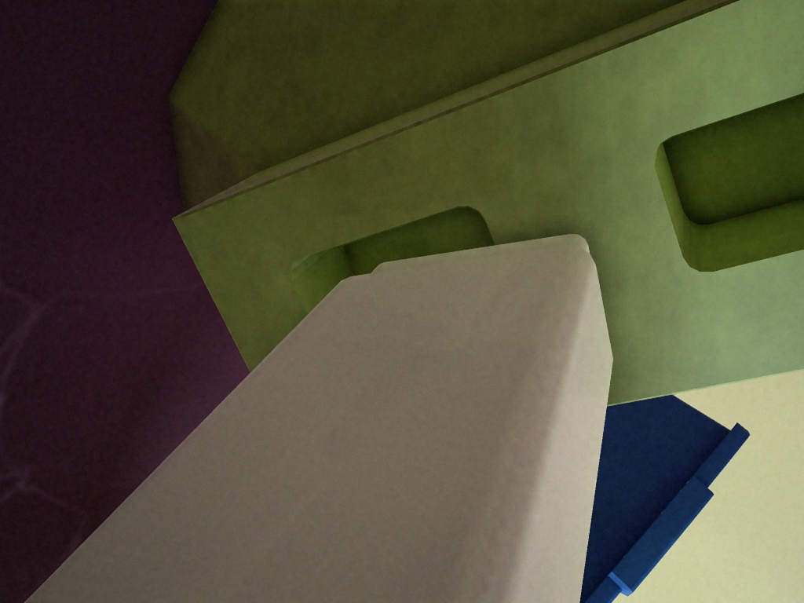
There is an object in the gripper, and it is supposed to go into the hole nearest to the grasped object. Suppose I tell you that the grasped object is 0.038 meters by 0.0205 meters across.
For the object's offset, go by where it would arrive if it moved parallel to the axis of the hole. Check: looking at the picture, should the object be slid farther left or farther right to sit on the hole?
Farther left

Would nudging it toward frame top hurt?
Yes

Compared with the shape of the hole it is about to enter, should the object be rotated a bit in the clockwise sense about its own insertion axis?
No

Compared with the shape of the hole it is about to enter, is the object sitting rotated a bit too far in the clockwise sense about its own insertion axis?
Yes
